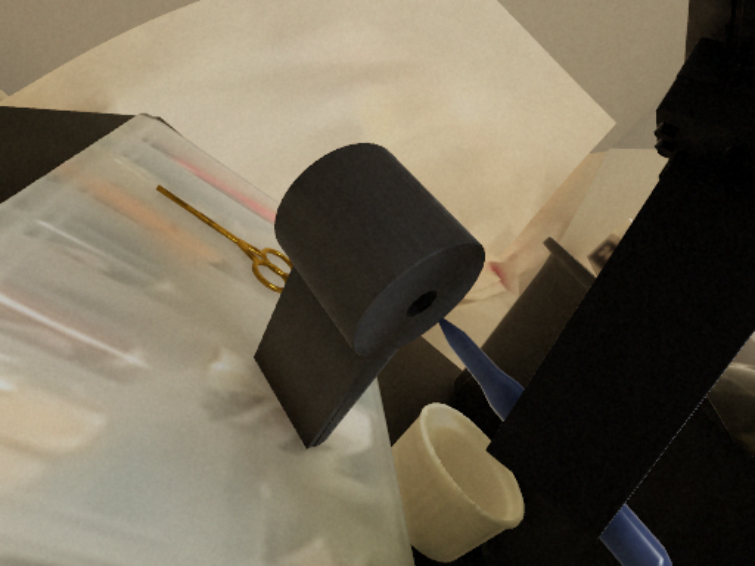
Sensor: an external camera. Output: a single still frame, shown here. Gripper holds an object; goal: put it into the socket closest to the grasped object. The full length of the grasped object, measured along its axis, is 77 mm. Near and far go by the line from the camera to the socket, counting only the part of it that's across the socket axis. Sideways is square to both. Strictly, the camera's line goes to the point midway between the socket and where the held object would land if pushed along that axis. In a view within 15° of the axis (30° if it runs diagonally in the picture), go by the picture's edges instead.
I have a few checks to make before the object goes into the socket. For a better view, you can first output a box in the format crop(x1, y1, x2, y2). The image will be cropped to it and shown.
crop(310, 220, 520, 430)
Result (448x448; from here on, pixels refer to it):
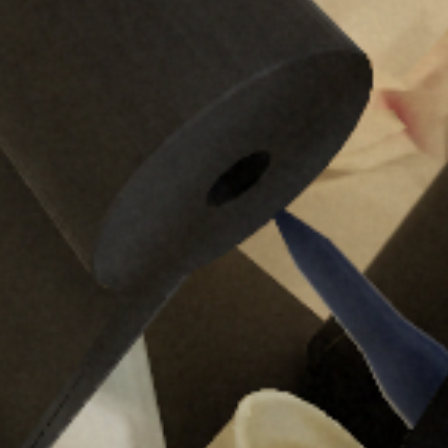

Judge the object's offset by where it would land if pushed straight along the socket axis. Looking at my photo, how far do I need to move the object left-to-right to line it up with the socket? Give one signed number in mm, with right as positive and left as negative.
-1.2 mm

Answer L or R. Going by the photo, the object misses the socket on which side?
R

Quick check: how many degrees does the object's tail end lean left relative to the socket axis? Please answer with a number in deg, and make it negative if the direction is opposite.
-0.5

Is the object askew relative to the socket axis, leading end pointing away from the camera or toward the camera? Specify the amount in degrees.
1.6 degrees toward

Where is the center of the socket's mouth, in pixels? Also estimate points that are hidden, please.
(238, 179)

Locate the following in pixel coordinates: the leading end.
(278, 213)

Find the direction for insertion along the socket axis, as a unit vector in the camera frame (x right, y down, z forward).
[-0.56, -0.70, 0.44]

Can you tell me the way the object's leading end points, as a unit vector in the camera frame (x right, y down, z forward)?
[-0.58, -0.71, 0.41]

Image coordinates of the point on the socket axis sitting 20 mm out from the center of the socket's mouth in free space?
(329, 287)

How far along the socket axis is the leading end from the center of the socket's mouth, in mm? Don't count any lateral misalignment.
8.0 mm

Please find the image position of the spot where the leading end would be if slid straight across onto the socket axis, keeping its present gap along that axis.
(273, 220)

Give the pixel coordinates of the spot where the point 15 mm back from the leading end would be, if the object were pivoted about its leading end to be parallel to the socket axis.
(349, 297)
